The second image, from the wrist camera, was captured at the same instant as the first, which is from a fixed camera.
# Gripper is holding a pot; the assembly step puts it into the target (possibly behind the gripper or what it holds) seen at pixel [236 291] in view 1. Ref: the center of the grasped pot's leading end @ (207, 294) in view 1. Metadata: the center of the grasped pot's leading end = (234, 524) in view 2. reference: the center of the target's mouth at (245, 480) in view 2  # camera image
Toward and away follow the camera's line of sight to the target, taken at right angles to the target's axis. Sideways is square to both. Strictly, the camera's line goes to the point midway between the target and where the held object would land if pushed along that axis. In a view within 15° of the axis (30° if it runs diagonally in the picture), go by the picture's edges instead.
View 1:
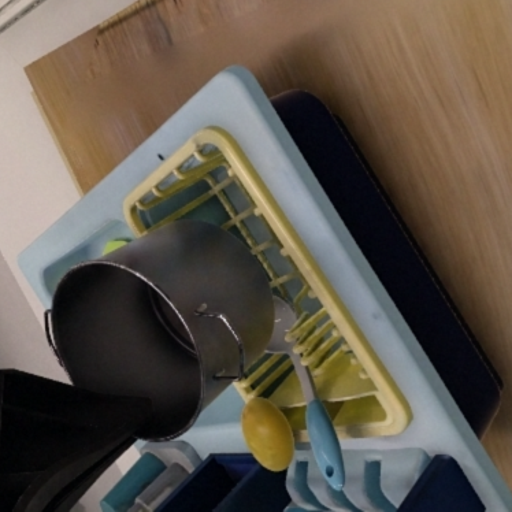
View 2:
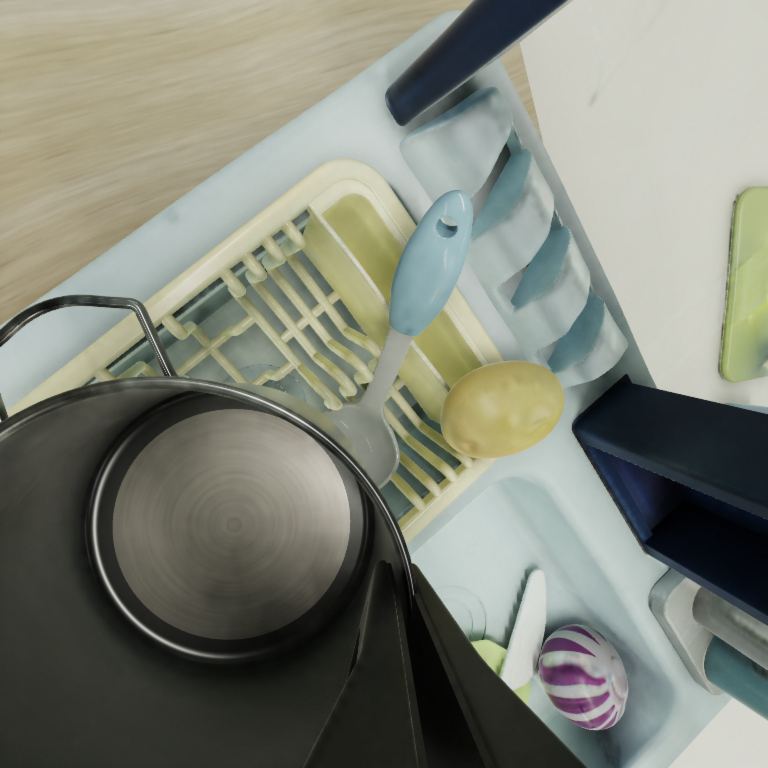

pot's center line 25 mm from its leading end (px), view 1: (180, 312)
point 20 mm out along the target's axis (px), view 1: (213, 310)
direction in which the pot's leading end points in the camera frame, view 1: [0.52, -0.30, 0.80]
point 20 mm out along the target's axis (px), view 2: (249, 504)
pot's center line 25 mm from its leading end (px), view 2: (217, 550)
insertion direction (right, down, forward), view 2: [-0.32, -0.19, 0.93]
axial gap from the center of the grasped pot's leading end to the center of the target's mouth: 15.2 mm
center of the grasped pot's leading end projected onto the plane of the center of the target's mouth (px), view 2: (232, 504)
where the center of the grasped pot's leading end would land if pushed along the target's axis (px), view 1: (225, 280)
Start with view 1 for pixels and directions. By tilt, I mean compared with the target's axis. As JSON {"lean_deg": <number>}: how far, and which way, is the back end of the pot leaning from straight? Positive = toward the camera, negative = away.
{"lean_deg": 16.1}
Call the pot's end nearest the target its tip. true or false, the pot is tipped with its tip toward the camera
false
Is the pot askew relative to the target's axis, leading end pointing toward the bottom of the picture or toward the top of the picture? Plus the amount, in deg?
down, 1.3°
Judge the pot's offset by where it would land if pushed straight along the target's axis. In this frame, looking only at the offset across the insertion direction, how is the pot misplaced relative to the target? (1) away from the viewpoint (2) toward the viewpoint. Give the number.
1
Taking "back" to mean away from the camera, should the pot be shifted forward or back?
forward
